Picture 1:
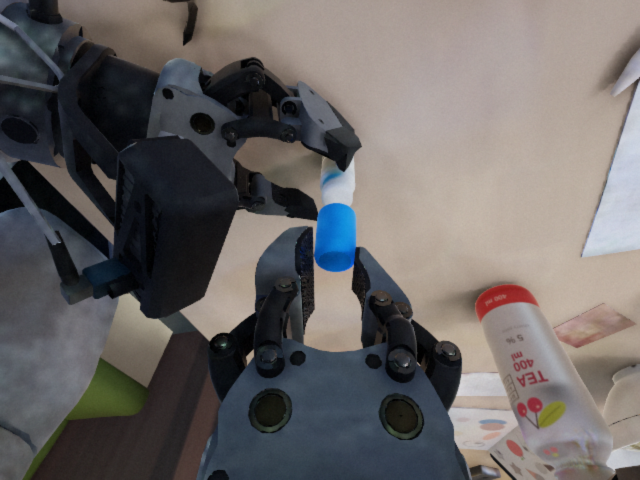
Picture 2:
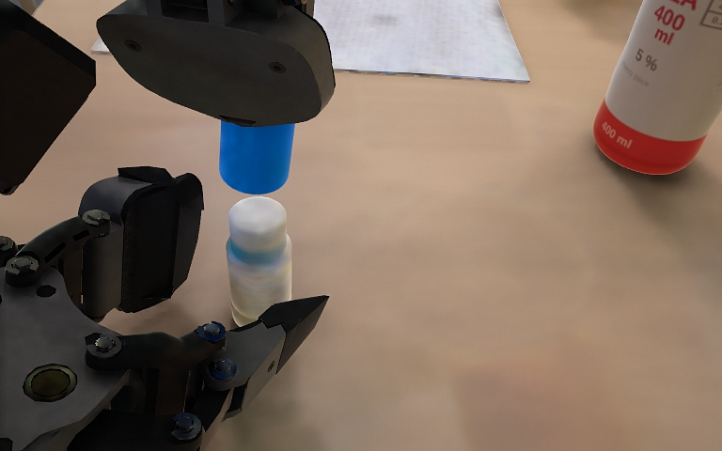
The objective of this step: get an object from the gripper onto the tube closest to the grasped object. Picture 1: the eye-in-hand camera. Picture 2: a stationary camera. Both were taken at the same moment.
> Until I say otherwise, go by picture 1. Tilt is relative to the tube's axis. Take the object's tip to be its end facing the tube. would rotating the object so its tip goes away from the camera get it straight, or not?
yes
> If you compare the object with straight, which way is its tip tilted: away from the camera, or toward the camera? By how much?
Toward the camera, 6 degrees
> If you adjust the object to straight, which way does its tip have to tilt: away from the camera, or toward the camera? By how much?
Away from the camera, 6 degrees
